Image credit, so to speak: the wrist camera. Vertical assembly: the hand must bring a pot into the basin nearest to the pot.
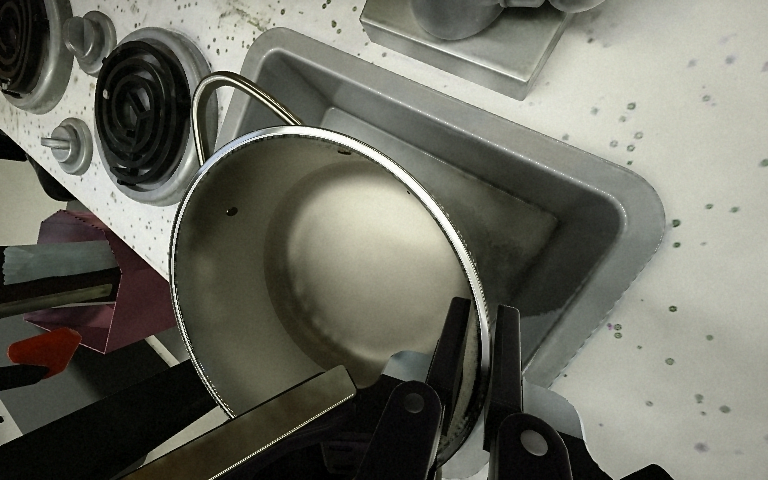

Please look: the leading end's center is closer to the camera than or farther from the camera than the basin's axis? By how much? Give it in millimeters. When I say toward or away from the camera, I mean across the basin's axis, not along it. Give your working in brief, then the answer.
Leading end at (367,272), basin at (351,238)
Gap along the axis ≈ 11.5 mm
Pushed straight in, it lands at (375,268)
Its miss has a component of 16.2 px closer to the camera
Scale that way ≈ 1.52 px/mm
Offset = 16.2 / 1.52 = 10.7 mm
So: Closer, 10.7 mm
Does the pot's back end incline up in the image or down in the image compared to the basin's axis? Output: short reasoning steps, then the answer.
Leading end at (367,272)
50 mm back along its center line: (311,309)
If it were straight, that would be at (313,295)
The difference has a component of 13.9 px down in the image
At about 2.63 px/mm, that's 13.9 / 2.63 = 5.3 mm
Its back end leans asin(5.3 / 50) = 6° that way, so its leading end points up in the image
So: Down
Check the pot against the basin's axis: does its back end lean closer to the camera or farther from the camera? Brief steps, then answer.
Leading end at (367,272)
50 mm back along its center line: (311,309)
If it were straight, that would be at (313,295)
The difference has a component of 6.2 px farther from the camera
At about 2.15 px/mm, that's 6.2 / 2.15 = 2.9 mm
Its back end leans asin(2.9 / 50) = 3° that way, so its leading end points closer to the camera
So: Farther
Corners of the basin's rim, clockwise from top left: (266,42), (643,211), (449,465), (193,253)
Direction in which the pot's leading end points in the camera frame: [0.38, -0.18, 0.91]
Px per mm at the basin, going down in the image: 1.7
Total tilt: 7°
